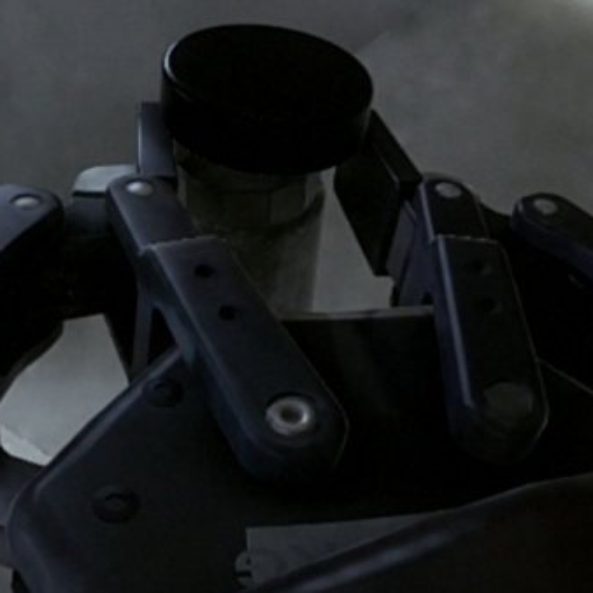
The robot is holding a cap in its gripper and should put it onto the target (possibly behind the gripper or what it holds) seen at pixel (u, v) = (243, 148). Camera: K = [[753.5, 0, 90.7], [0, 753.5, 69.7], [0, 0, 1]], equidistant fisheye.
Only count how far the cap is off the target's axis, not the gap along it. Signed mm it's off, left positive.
-4 mm
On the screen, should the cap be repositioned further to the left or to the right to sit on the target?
It should be repositioned further to the left.
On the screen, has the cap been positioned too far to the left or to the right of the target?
It has been positioned too far to the right.
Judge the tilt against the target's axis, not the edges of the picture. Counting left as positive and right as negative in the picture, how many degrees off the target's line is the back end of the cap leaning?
-6°
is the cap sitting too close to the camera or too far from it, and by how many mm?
too close to the camera, 16 mm
